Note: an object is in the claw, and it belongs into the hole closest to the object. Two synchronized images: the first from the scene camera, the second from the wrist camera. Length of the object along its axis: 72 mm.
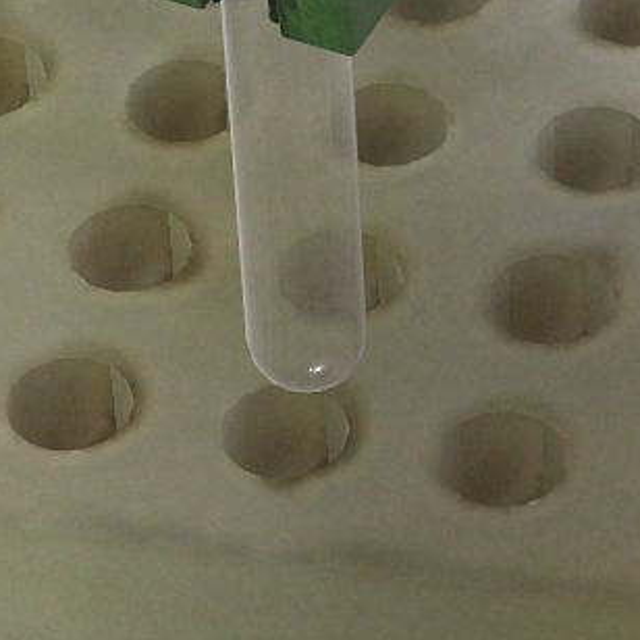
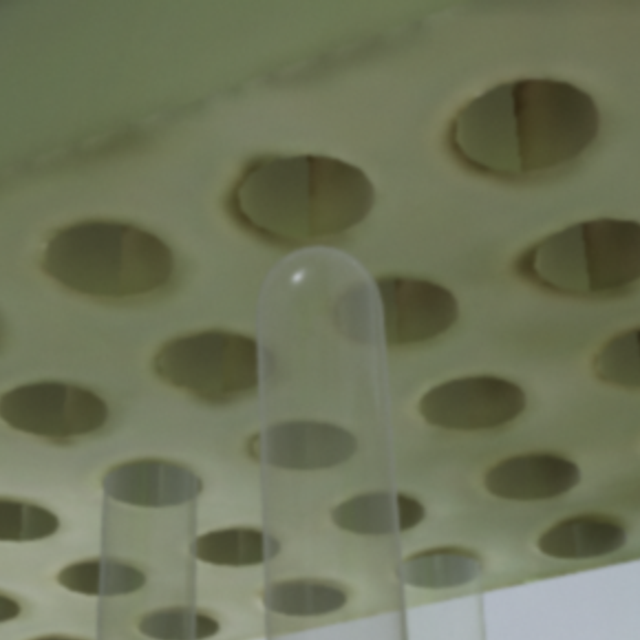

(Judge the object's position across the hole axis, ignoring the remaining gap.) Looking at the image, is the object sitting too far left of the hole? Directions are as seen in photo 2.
No
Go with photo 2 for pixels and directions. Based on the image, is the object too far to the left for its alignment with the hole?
No
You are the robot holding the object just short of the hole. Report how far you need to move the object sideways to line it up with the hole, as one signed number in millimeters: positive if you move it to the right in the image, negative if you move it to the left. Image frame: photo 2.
-0.7 mm
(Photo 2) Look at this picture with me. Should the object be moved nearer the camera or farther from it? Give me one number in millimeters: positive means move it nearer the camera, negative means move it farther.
+4.9 mm
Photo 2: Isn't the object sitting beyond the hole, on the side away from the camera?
Yes
